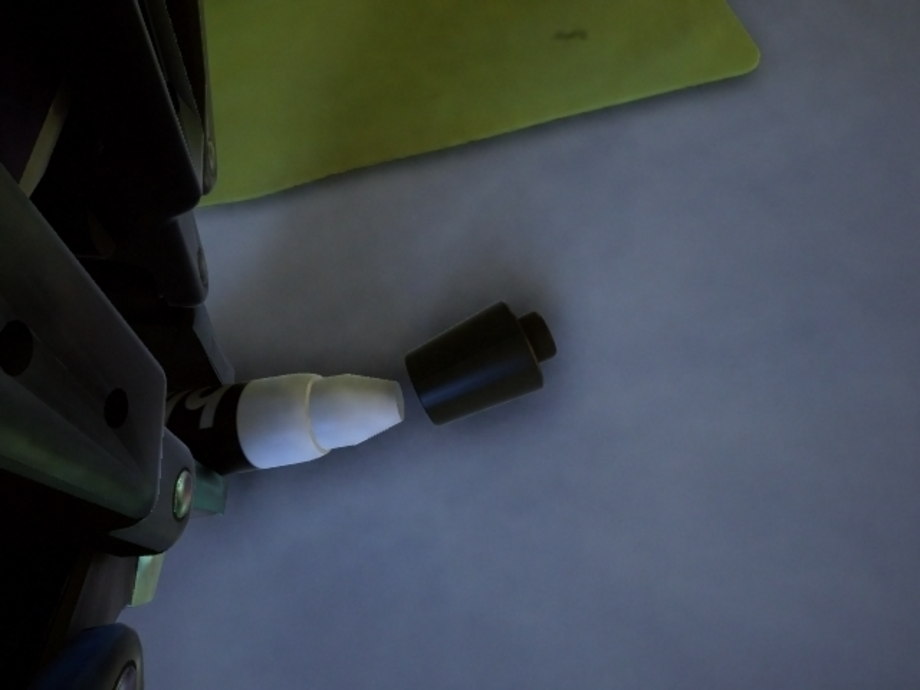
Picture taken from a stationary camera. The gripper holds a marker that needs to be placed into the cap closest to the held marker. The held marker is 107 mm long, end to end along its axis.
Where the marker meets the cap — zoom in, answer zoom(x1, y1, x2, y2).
zoom(170, 260, 470, 560)
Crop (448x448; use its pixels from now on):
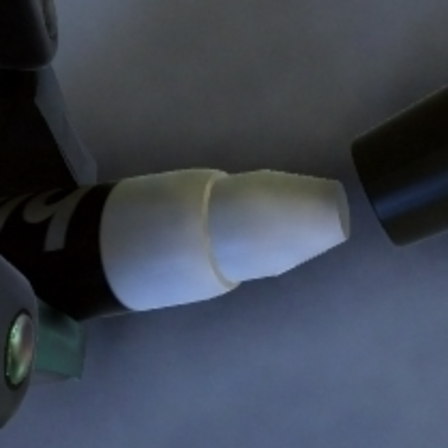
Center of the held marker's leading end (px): (343, 210)
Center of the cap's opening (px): (376, 193)
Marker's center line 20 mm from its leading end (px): (200, 233)
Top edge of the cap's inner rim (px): (353, 144)
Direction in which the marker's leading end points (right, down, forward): [0.99, -0.16, -0.02]
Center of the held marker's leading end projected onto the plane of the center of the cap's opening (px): (376, 194)
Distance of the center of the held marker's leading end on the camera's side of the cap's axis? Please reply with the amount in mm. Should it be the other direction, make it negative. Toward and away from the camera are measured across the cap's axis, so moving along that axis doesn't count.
0.0
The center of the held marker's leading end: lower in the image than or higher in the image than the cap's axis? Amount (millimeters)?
0.2 mm lower
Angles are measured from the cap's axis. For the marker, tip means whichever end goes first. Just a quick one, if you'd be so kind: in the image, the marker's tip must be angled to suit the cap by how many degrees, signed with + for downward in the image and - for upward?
-16°
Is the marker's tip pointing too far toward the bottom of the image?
Yes
